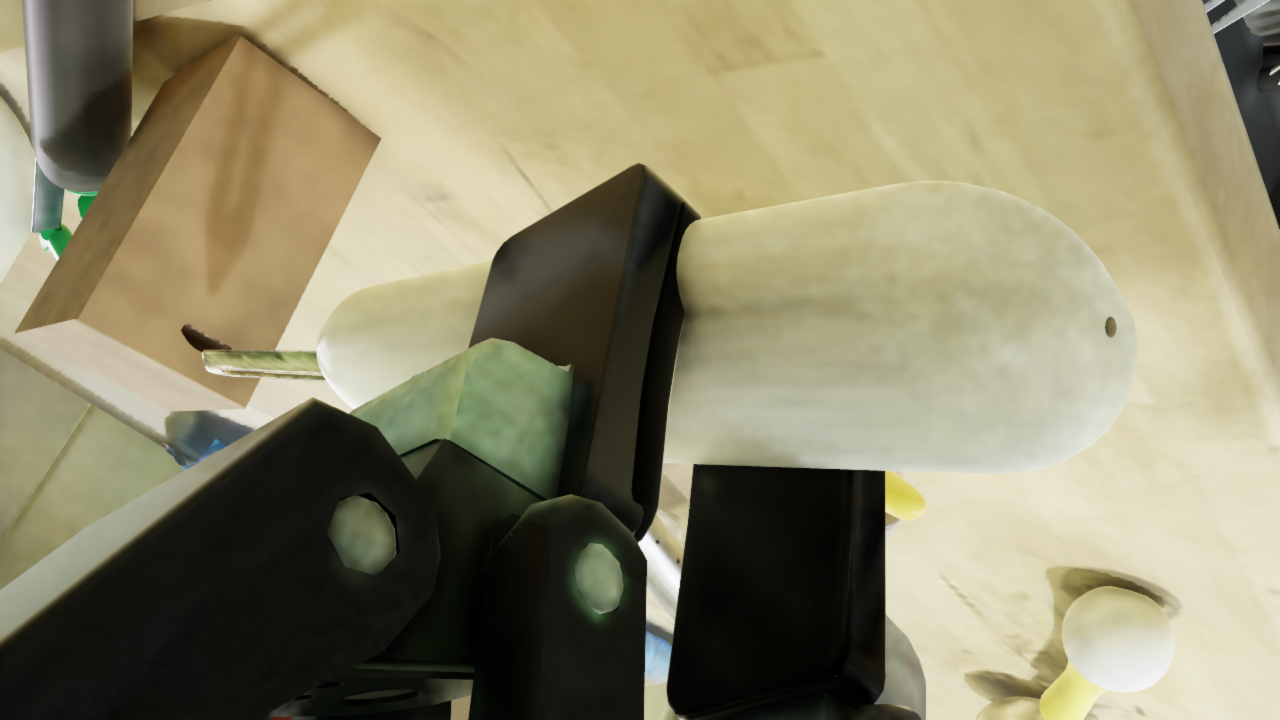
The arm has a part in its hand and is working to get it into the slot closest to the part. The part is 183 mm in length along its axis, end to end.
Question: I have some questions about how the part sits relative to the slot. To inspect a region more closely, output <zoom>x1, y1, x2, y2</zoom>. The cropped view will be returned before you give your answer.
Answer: <zoom>130, 300, 300, 470</zoom>
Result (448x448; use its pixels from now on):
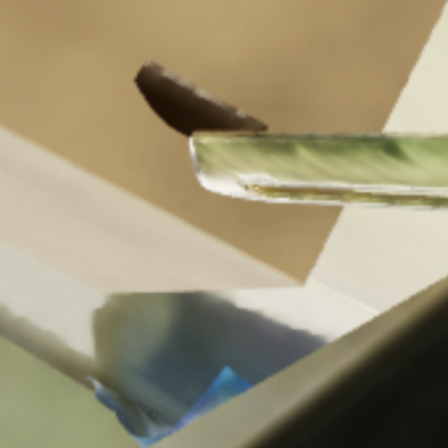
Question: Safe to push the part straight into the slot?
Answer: Not yet. Shift the part 5.4 mm toward the top of the picture and 3.0 mm away from the viewer. Then slide it straight in.
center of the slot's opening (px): [197, 114]
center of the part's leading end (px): [209, 184]
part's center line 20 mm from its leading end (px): [319, 177]
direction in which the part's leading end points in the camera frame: [-0.66, 0.03, 0.75]
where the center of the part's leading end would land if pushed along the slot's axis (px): [167, 188]
